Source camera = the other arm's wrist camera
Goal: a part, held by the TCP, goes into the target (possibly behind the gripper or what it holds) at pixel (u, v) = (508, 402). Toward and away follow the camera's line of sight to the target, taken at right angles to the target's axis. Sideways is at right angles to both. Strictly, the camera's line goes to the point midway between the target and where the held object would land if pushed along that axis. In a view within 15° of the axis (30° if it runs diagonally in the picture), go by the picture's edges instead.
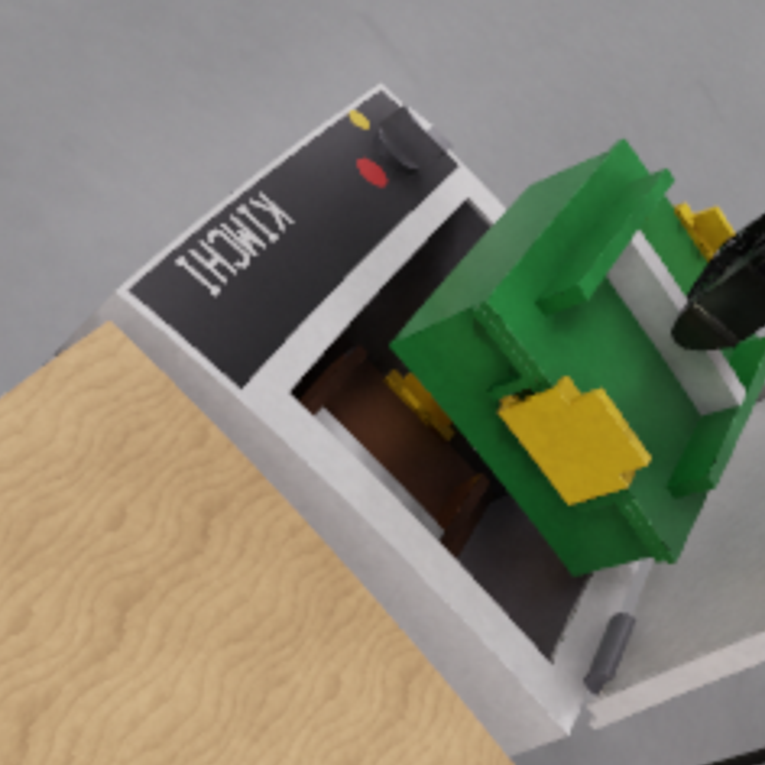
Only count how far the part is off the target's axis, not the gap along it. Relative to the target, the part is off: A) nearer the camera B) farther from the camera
B
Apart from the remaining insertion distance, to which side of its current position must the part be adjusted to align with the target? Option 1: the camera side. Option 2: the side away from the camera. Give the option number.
1
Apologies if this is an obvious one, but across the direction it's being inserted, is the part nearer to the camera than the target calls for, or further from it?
further
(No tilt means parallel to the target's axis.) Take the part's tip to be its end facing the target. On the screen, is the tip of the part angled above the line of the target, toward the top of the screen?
Yes
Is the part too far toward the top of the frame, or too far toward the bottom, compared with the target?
Too far toward the top
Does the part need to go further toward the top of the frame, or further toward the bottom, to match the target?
Further toward the bottom
